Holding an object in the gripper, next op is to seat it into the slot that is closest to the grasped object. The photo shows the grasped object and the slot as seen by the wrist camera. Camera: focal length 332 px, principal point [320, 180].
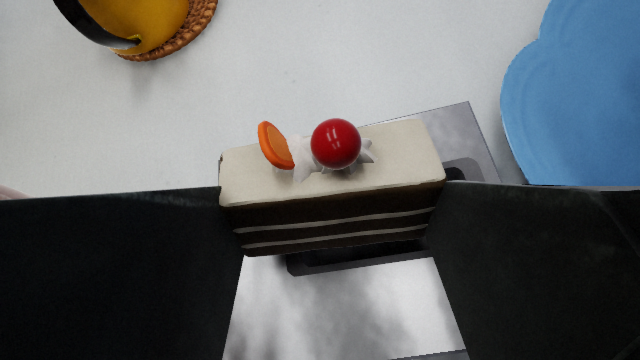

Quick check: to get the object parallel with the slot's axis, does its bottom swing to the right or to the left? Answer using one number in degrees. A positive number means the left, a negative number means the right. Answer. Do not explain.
-12.2
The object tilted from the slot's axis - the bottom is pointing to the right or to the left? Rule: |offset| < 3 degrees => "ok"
Left
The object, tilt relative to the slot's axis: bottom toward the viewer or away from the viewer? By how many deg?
8.6 degrees toward
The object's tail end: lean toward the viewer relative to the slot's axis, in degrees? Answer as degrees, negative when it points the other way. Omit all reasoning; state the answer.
-8.6
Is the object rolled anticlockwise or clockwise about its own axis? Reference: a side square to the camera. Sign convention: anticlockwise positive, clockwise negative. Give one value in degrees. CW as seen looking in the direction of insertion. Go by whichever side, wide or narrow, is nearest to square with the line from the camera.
4.9
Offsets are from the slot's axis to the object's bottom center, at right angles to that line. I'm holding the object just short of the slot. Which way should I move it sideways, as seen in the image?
Right.
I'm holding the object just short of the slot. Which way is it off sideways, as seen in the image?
Left.
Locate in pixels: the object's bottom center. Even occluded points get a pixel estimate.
[330, 219]
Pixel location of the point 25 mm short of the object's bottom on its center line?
[328, 180]
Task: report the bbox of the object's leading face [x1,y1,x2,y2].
[244, 182, 418, 258]
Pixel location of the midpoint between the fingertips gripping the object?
[330, 182]
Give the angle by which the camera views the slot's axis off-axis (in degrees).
17.8
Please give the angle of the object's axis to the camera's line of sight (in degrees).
29.6
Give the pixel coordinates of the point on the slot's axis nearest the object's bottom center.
[382, 211]
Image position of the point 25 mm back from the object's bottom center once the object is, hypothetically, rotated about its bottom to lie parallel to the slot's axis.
[315, 195]
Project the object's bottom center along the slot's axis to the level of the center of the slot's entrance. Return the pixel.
[334, 226]
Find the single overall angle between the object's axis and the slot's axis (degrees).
14.9
